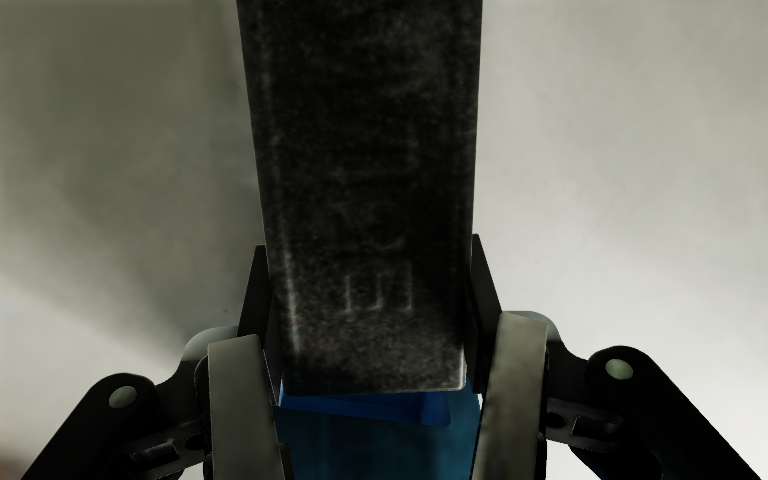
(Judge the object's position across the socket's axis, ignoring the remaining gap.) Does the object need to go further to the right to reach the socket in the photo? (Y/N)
N
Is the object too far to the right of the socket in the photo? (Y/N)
Y
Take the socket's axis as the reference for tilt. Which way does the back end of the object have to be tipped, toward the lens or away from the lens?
Toward the lens
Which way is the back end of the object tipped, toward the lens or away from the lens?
Away from the lens
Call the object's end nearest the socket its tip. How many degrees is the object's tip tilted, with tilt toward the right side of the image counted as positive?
13°
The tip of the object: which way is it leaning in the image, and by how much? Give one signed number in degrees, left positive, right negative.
-13°
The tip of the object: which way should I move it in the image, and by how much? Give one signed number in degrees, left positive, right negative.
13°
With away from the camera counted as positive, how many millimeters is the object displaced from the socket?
-5.0 mm
